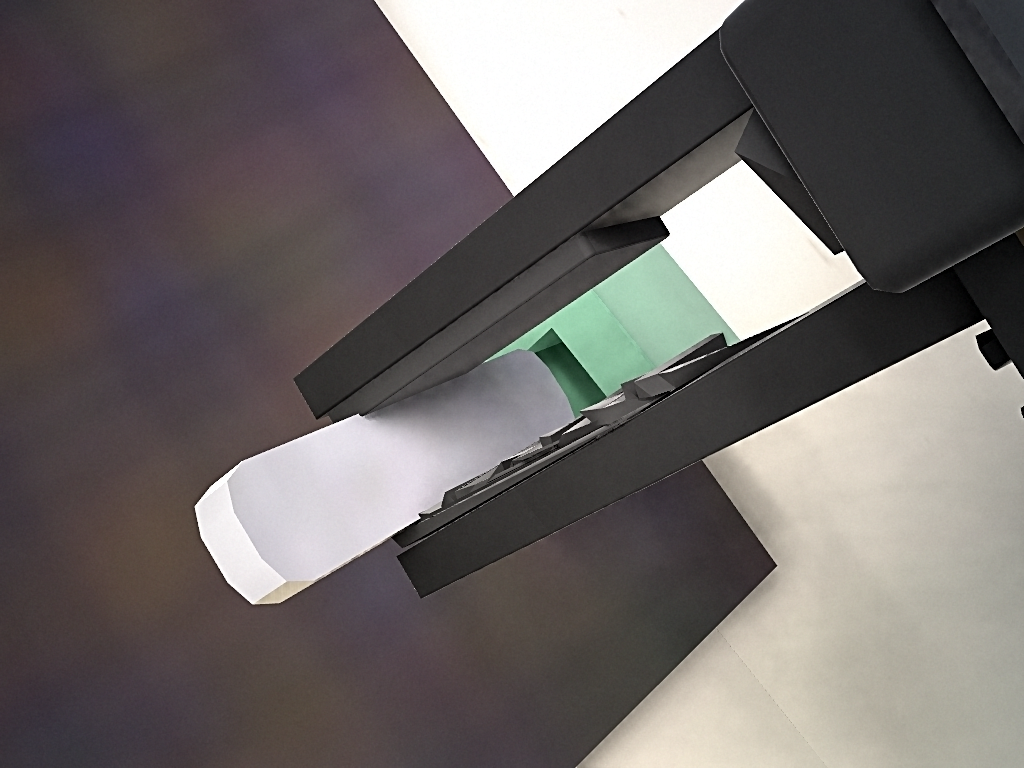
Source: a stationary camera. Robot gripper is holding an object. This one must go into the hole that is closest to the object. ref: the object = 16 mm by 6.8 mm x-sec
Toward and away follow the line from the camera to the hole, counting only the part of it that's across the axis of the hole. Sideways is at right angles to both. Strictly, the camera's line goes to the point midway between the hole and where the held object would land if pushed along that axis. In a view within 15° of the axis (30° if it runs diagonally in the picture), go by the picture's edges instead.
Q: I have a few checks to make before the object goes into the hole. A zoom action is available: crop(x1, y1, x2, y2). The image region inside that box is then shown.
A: crop(300, 230, 640, 570)
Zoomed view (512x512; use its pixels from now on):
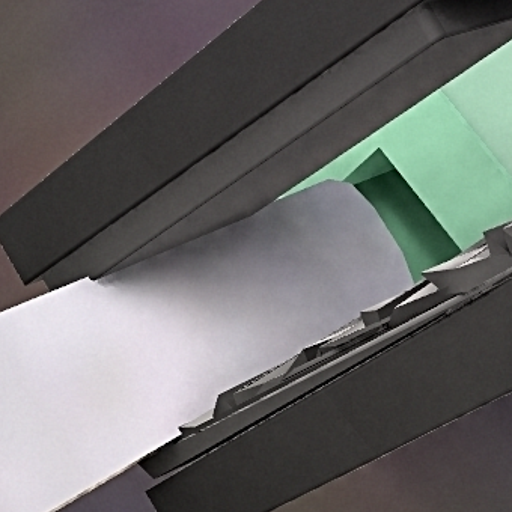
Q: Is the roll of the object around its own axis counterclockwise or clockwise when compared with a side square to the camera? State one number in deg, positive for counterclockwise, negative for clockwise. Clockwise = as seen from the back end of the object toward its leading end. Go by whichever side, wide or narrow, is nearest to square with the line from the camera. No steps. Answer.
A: 6.8
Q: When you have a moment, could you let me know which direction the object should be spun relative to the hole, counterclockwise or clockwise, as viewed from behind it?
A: Counterclockwise
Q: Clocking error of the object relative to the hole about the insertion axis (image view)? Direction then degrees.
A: CW 6.7 deg
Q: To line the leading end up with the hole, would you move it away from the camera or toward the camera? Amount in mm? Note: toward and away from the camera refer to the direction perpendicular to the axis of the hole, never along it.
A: 0 mm
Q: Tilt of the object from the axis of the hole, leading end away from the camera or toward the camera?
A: Toward
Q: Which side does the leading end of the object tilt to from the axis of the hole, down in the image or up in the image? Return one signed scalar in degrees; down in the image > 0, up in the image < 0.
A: -0.5
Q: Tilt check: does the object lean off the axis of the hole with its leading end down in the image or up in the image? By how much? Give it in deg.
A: Up, 0.5°
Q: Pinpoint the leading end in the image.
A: (366, 244)
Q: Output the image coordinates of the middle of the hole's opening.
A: (400, 232)
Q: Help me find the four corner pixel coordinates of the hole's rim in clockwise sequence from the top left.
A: (326, 195), (379, 147), (477, 270), (422, 316)
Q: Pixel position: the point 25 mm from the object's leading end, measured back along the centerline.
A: (250, 302)
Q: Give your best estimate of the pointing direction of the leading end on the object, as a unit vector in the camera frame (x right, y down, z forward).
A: [0.49, -0.23, 0.84]
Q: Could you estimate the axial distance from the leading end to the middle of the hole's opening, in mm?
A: 8 mm
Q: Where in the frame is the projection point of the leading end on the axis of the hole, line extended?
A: (371, 246)
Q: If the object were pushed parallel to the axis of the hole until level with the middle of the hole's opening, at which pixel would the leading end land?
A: (396, 230)
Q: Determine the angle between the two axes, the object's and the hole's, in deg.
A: 4.3°
